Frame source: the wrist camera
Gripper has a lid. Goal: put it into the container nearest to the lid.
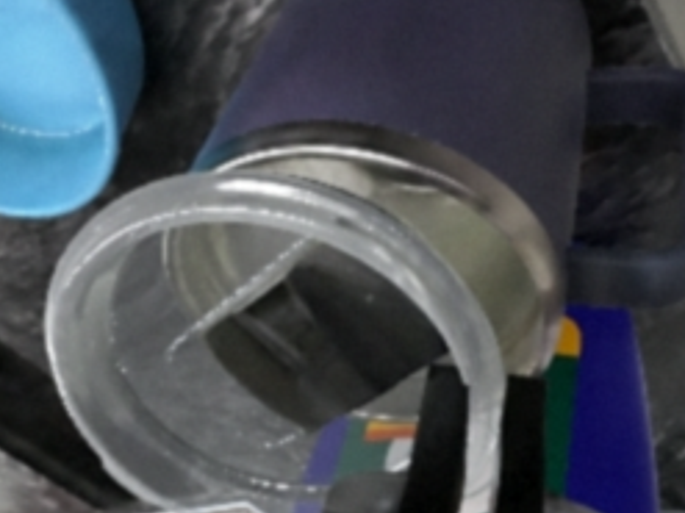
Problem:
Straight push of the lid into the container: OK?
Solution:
Not yet. Swing the lid's rear end 16° to the far side, pivoting on its leading end. Move the lid 11.0 mm right and 4.3 mm to the far side. Then guide it straight in.
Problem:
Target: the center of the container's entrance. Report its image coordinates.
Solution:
(350, 313)
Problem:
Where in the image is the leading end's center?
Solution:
(283, 347)
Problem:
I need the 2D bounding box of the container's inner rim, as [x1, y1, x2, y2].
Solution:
[175, 161, 544, 419]
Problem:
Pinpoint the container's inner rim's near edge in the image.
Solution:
(404, 176)
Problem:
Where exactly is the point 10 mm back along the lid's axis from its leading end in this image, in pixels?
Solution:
(271, 377)
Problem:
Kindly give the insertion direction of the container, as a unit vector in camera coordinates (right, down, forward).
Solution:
[0.27, -0.79, 0.56]
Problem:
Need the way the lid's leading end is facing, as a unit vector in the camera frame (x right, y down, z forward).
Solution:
[0.21, -0.61, 0.76]
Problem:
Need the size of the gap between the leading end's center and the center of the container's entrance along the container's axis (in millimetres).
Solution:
17.5
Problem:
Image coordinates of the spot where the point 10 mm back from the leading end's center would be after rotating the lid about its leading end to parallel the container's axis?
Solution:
(269, 386)
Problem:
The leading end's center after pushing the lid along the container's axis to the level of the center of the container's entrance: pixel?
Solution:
(307, 285)
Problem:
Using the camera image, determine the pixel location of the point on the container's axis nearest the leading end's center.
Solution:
(330, 375)
